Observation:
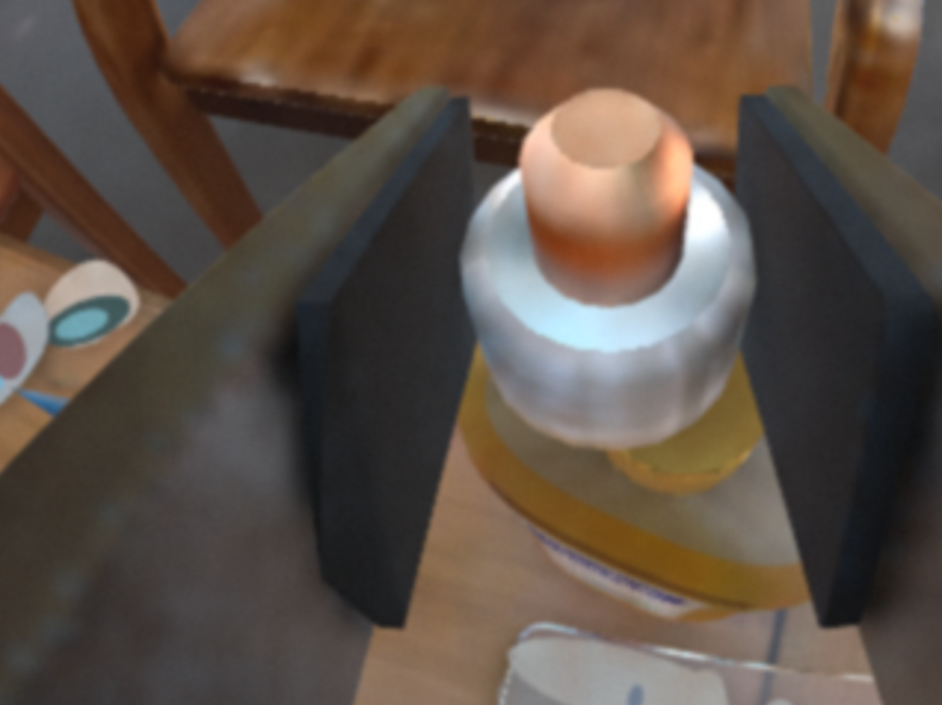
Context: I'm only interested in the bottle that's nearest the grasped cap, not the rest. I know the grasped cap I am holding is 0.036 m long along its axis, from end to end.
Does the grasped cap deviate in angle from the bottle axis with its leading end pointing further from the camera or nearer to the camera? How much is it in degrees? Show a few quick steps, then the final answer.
If it were straight, the grasped cap would be seen about 22° from end-on
It's seen about 28° from end-on
Its upper end leans 28 - 22 = 6° further from the camera, so its leading end points nearer to the camera
Answer: 6° nearer
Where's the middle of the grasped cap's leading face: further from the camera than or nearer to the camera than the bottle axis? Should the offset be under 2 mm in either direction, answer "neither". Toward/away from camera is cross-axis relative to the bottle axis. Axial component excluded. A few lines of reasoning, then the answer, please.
Leading end at (610, 330), bottle at (685, 385)
Gap along the axis ≈ 14.5 mm
Pushed straight on, it lands at (611, 368)
Its miss has a component of 9.3 px further from the camera
Scale that way ≈ 6.84 px/mm
Offset = 9.3 / 6.84 = 1.4 mm
Answer: neither
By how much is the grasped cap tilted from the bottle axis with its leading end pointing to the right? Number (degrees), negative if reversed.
1
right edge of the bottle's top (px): (775, 393)
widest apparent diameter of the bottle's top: 182 px
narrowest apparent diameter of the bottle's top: 170 px
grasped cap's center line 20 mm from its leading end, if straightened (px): (608, 256)
